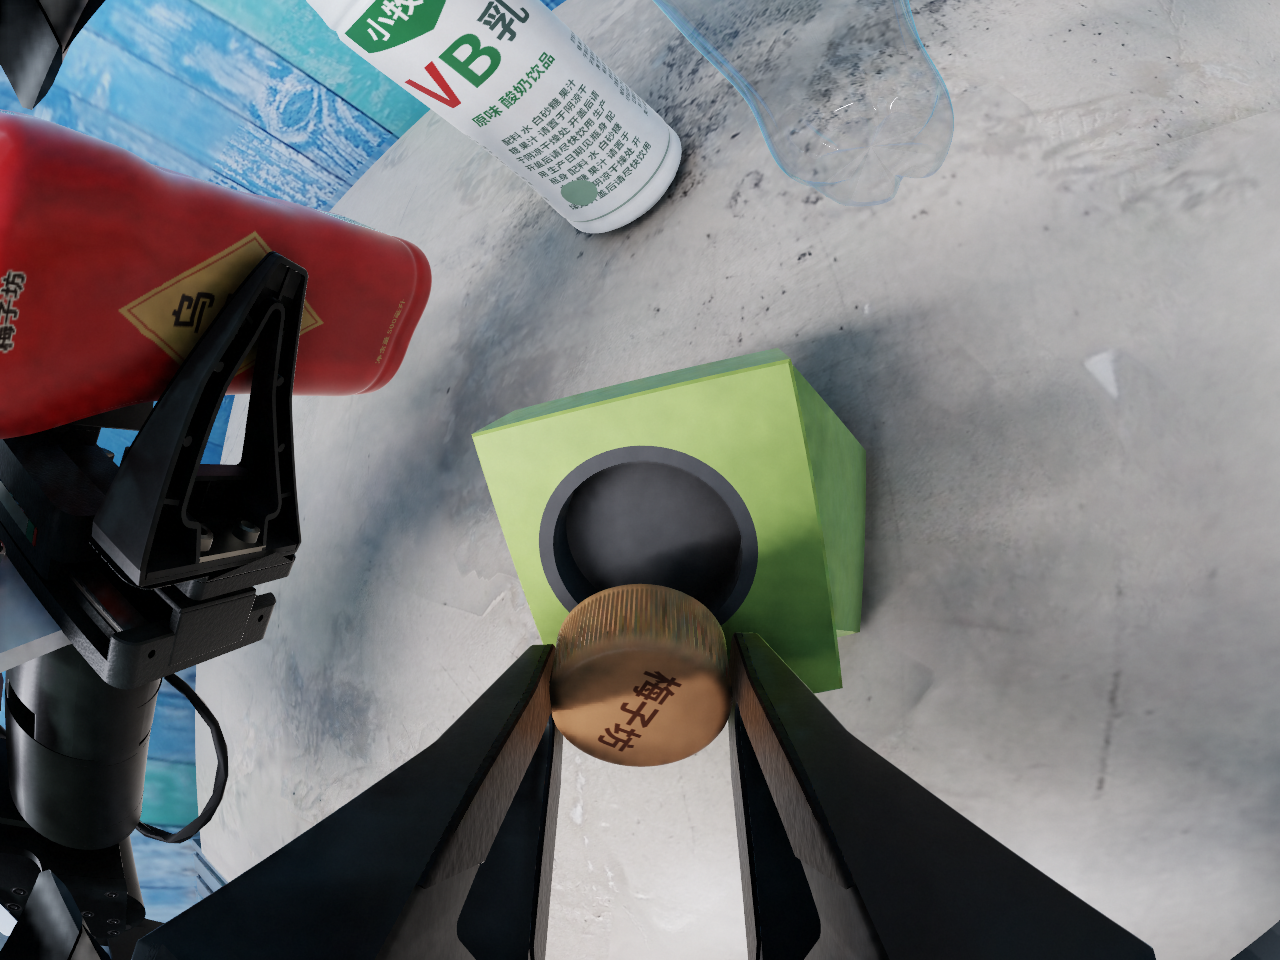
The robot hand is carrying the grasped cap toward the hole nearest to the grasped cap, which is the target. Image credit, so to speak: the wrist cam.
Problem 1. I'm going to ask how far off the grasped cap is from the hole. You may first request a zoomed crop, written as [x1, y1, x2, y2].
[380, 310, 970, 900]
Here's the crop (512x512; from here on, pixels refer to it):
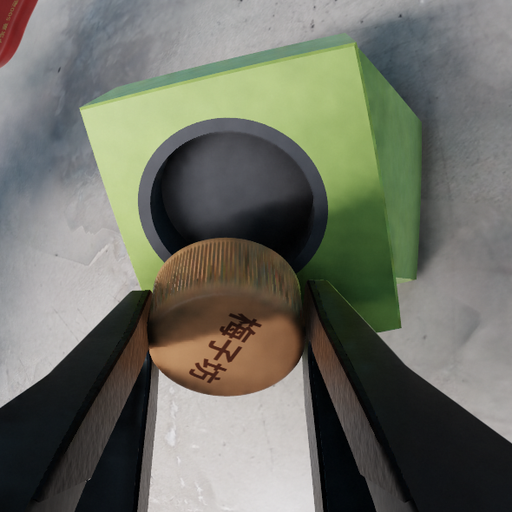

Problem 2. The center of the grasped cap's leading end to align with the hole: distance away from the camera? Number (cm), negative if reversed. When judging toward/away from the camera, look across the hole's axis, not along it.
-1.71

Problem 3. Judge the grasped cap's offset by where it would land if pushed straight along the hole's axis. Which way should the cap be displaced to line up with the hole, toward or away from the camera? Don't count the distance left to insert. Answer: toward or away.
toward

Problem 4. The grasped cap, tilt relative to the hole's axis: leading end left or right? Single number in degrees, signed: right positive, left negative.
-8.1

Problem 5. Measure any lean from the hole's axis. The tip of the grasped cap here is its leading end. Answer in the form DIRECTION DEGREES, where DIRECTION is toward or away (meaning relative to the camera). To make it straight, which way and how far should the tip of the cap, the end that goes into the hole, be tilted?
away 4.5

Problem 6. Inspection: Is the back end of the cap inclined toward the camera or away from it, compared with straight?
The back end is inclined 4.5° away from the camera.

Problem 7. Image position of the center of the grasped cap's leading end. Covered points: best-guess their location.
(226, 297)

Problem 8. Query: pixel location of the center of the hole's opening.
(230, 211)

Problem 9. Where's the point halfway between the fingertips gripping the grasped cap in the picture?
(227, 310)

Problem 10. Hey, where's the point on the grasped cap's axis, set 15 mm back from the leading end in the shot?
(225, 349)

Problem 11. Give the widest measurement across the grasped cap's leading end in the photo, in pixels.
146 px

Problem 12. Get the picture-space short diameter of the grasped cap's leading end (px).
111 px

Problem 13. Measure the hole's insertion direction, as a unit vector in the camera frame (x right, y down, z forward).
[0.14, -0.29, 0.95]

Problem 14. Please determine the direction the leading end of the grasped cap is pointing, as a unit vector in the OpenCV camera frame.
[0.02, -0.39, 0.92]

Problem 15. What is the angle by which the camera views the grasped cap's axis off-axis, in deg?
40.0°

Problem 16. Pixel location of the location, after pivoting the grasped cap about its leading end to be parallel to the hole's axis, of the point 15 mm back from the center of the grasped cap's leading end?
(215, 342)

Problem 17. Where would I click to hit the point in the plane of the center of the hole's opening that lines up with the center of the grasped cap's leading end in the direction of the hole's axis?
(229, 286)

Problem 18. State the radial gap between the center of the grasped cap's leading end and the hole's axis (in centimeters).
1.75 cm
